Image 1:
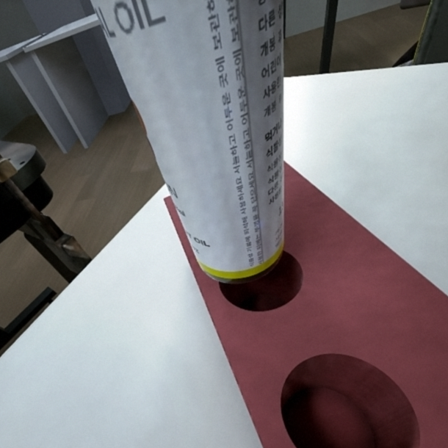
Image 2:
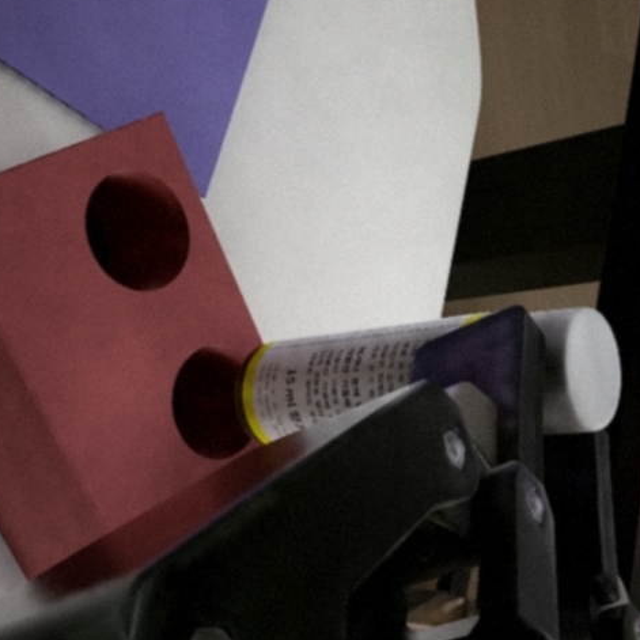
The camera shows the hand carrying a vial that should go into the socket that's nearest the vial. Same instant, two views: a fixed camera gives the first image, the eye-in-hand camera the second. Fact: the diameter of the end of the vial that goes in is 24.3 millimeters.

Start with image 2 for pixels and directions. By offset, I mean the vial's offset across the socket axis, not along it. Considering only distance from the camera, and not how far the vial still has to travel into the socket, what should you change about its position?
Move it closer to the camera
